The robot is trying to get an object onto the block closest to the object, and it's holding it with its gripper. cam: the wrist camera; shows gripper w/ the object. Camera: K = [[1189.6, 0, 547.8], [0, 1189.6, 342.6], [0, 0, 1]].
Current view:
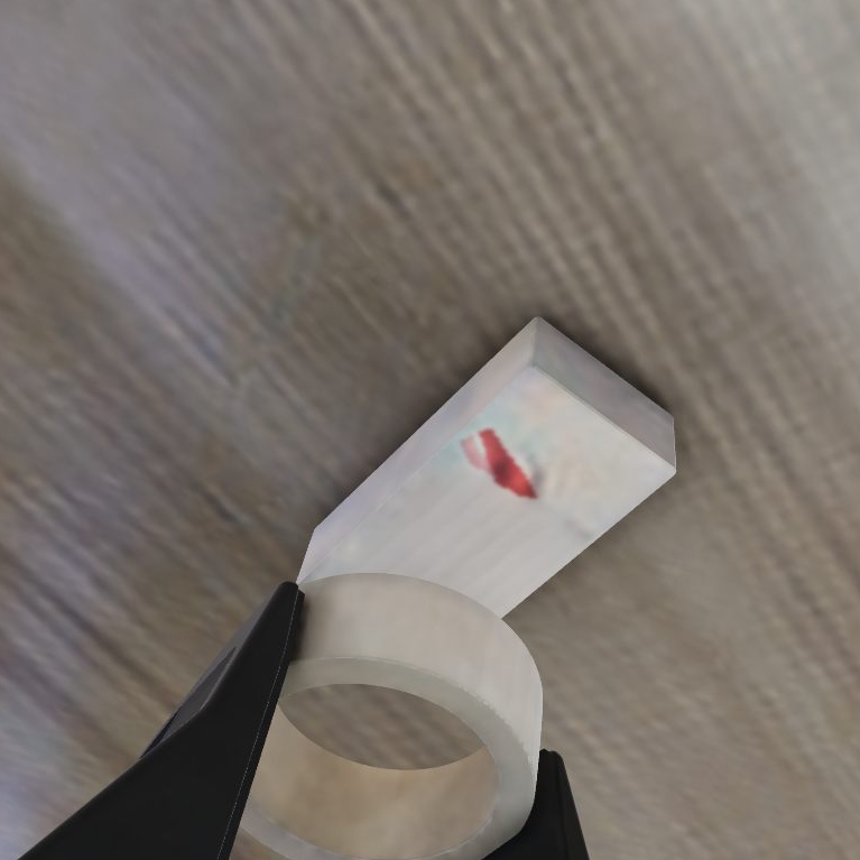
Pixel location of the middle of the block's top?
(476, 534)

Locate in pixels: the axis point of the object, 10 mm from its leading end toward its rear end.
(376, 746)

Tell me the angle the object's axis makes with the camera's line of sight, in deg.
48

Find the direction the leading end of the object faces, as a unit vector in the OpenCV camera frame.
[0.06, -0.51, 0.86]

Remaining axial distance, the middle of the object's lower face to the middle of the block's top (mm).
30.7 mm

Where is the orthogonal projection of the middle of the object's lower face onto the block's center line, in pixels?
(446, 681)

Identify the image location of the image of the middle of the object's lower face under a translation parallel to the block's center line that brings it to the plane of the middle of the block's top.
(427, 540)

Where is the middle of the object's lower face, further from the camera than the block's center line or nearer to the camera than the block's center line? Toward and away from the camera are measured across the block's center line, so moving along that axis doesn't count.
Further

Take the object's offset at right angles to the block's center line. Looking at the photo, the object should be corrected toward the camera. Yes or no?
Yes

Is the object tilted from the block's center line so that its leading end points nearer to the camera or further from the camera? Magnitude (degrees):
0°

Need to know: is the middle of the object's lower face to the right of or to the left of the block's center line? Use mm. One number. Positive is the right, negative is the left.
-7.3

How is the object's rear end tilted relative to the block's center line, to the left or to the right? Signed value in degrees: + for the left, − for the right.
-1

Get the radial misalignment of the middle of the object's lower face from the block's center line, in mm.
8.0
